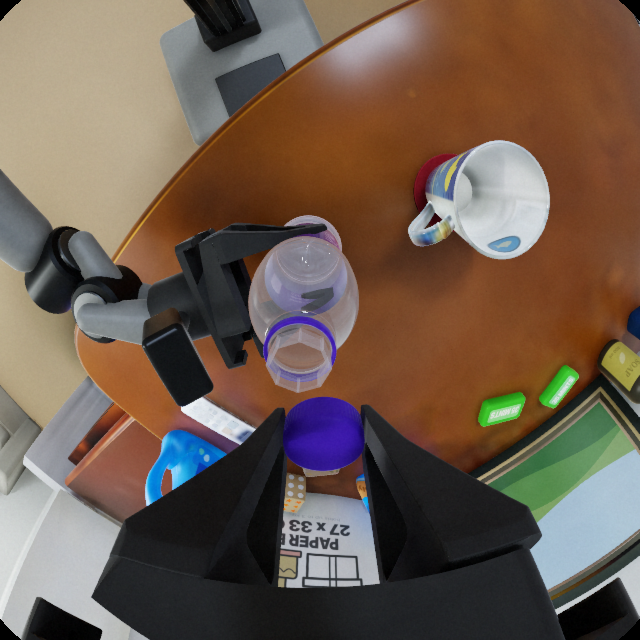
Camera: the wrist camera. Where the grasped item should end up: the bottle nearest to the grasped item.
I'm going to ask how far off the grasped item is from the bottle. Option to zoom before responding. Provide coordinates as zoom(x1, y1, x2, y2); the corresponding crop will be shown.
zoom(210, 320, 400, 510)
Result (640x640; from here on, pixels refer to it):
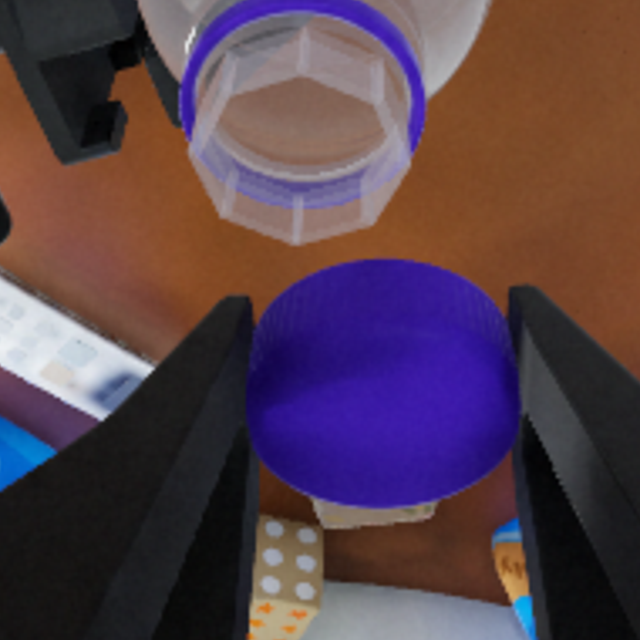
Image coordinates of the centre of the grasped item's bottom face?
(381, 357)
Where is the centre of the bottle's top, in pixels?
(298, 160)
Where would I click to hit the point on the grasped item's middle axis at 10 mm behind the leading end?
(383, 421)
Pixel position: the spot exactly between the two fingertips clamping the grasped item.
(381, 332)
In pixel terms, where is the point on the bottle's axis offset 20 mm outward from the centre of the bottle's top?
(289, 284)
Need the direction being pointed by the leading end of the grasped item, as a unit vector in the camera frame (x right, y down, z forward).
[-0.02, -0.40, 0.92]
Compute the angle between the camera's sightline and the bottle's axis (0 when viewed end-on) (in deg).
36°
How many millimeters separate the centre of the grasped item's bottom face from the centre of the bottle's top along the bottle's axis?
10.2 mm
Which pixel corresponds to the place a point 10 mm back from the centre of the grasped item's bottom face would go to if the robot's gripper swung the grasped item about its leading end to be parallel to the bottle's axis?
(383, 424)
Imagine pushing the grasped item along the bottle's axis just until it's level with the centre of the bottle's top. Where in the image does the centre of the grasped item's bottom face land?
(379, 296)
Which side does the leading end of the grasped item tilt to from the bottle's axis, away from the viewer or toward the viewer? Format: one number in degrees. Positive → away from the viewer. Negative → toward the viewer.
3
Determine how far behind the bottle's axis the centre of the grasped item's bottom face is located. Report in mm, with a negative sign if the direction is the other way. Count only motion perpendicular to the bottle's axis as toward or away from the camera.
20.3
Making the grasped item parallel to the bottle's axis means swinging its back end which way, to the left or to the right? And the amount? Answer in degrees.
0°
